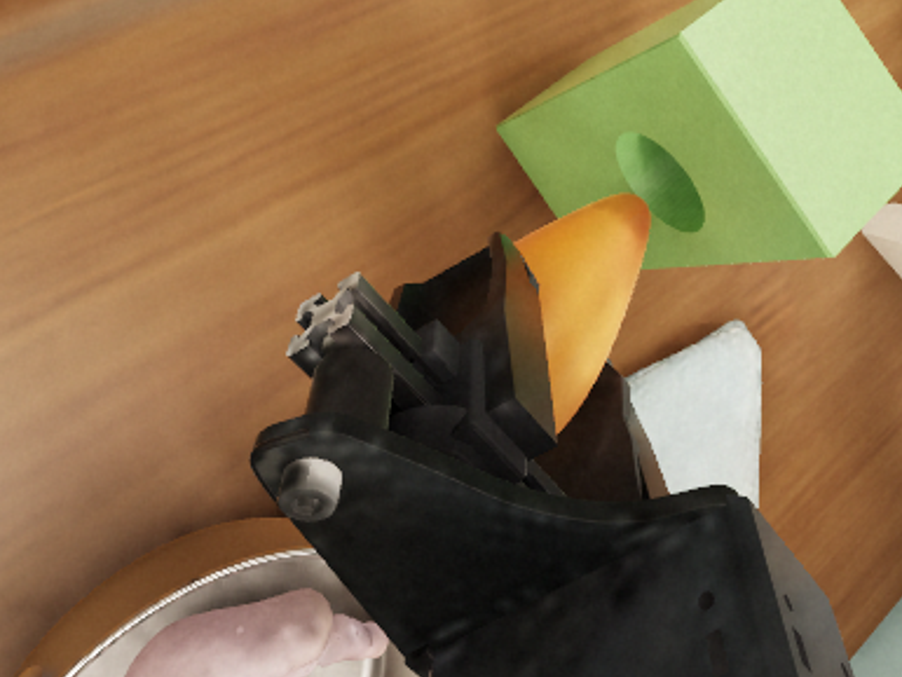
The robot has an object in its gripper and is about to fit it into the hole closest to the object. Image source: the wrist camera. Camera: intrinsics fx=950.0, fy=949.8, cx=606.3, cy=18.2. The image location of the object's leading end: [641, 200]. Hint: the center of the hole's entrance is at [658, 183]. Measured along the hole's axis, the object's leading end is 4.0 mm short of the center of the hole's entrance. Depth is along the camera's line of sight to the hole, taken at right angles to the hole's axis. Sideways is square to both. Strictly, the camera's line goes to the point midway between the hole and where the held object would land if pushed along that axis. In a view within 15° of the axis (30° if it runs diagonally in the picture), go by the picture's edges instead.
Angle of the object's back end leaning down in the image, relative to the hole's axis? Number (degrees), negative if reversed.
8

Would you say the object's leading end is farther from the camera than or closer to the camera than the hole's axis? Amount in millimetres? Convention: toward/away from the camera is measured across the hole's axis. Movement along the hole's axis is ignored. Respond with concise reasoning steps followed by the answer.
Leading end at [641, 200], hole at [658, 183]
Gap along the axis ≈ 4.0 mm
Pushed straight in, it lands at [655, 188]
Its miss has a component of 6.4 px farther from the camera
Scale that way ≈ 2.1 px/mm
Offset = 6.4 / 2.1 = 3.0 mm
Answer: 3.0 mm farther
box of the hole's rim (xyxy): [615, 132, 704, 233]
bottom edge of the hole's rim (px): [698, 230]
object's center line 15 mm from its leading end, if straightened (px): [589, 245]
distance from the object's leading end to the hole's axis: 3.1 mm
